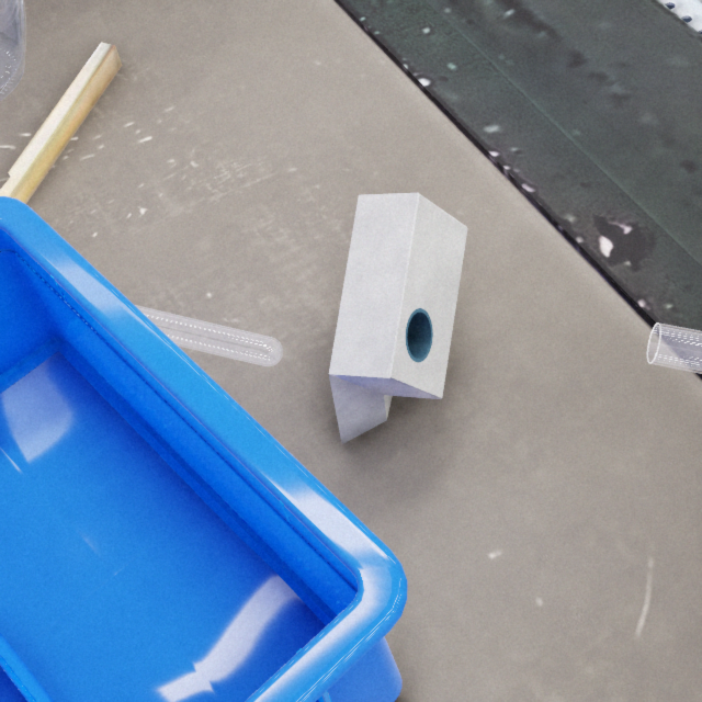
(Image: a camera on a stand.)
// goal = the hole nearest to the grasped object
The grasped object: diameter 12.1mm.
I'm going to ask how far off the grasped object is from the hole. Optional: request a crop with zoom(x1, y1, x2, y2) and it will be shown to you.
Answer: zoom(272, 60, 702, 490)
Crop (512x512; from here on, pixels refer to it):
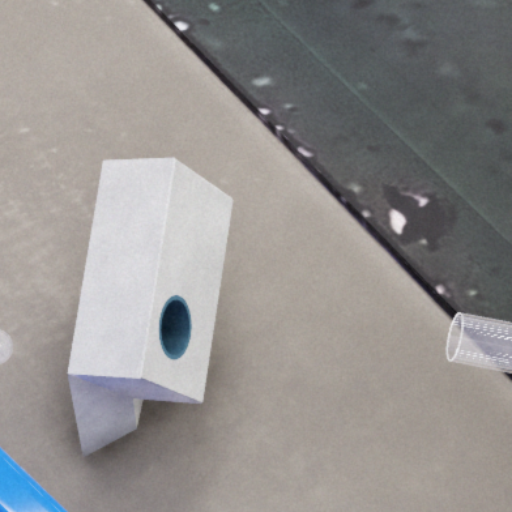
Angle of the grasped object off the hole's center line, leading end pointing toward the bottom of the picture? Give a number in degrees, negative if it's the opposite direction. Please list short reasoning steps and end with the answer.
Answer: Leading end at (454, 336)
10 mm back along its center line: (495, 344)
If it were straight, that would be at (495, 338)
The difference has a component of 6.3 px toward the bottom of the picture
At about 4.2 px/mm, that's 6.3 / 4.2 = 1.5 mm
Its rear end leans asin(1.5 / 10) = 9° that way, so its leading end points toward the top of the picture
Answer: -9
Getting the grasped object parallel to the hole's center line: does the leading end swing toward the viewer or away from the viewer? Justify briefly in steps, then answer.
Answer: Leading end at (454, 336)
10 mm back along its center line: (495, 344)
If it were straight, that would be at (495, 338)
The difference has a component of 1.0 px away from the viewer
At about 1.29 px/mm, that's 1.0 / 1.29 = 0.8 mm
Its rear end leans asin(0.8 / 10) = 5° that way, so its leading end points toward the viewer
Answer: away
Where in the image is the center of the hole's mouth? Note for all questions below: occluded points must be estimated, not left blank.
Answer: (175, 327)
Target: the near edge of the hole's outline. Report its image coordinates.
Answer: (161, 327)
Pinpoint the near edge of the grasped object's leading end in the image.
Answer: (447, 336)
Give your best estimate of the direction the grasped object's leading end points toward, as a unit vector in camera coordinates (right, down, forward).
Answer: [-0.86, -0.19, 0.48]
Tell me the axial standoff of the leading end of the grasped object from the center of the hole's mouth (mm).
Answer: 78.2 mm
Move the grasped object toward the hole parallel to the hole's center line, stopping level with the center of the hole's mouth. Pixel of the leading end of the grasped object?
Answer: (174, 325)
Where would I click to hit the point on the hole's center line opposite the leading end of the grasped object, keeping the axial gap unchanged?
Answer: (454, 339)
